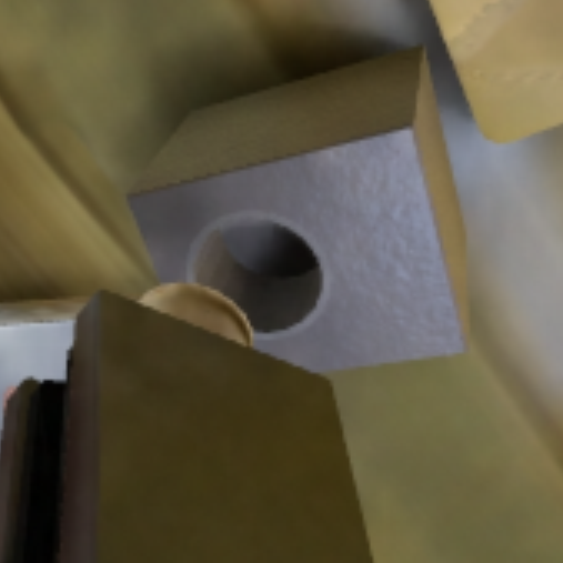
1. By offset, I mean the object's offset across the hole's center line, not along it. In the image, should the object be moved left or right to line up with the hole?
Right
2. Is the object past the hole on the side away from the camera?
No
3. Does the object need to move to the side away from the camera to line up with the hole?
Yes
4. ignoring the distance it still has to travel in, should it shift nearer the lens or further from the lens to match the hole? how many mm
further from the lens, 4.7 mm
